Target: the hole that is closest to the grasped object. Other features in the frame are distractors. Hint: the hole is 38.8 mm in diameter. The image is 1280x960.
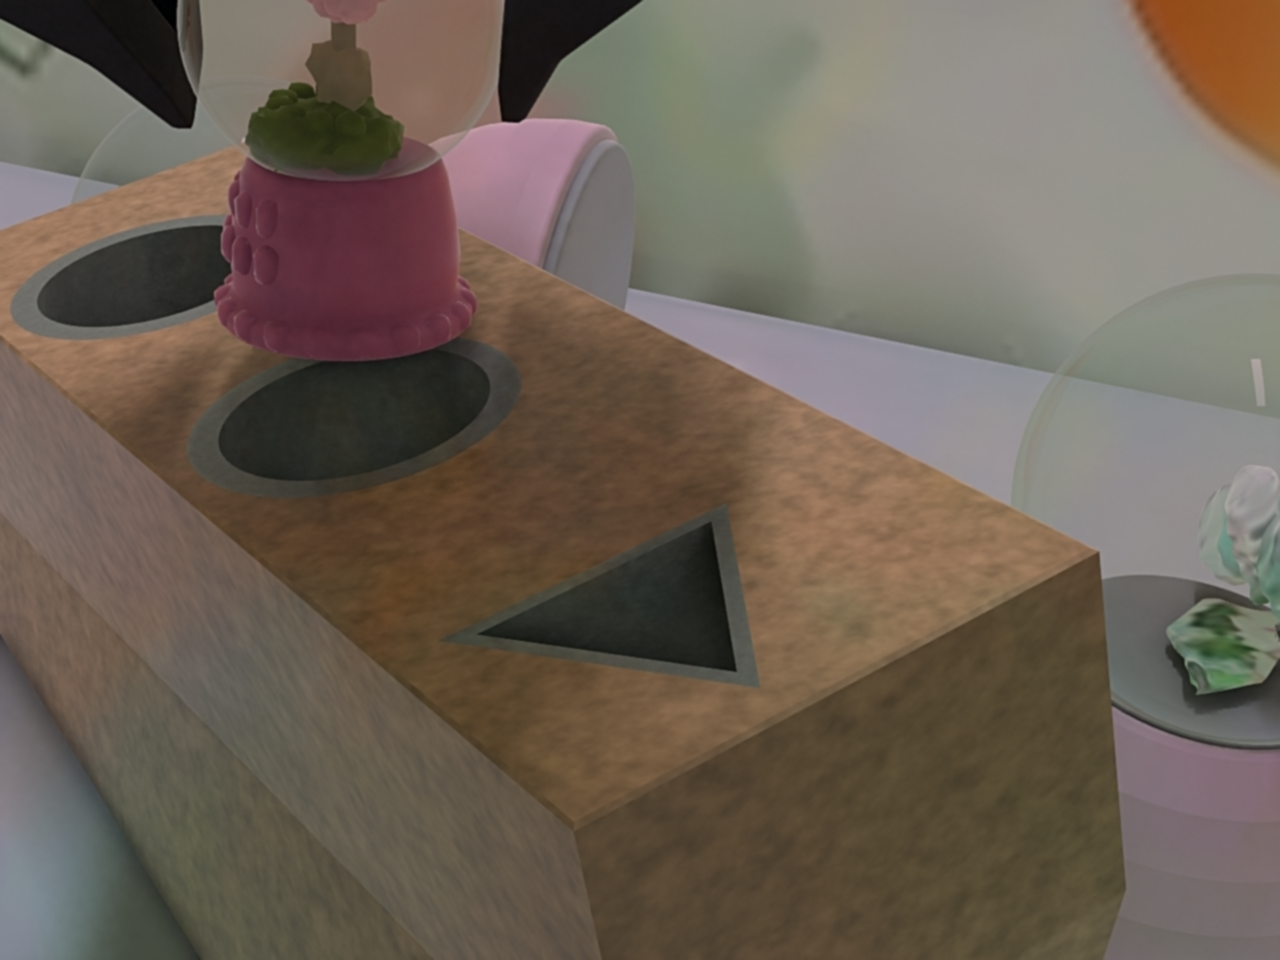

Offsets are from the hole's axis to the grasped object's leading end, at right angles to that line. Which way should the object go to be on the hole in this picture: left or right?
left

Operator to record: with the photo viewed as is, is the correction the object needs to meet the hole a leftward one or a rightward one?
Leftward

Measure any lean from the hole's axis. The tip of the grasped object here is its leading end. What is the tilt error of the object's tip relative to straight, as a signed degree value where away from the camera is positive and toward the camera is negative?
-2.5°

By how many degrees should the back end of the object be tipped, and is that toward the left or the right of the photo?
12.5°, toward the left.

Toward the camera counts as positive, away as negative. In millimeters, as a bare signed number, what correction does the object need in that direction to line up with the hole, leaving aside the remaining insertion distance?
16.3

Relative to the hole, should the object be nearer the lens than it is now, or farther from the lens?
Nearer

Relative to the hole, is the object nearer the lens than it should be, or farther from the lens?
Farther
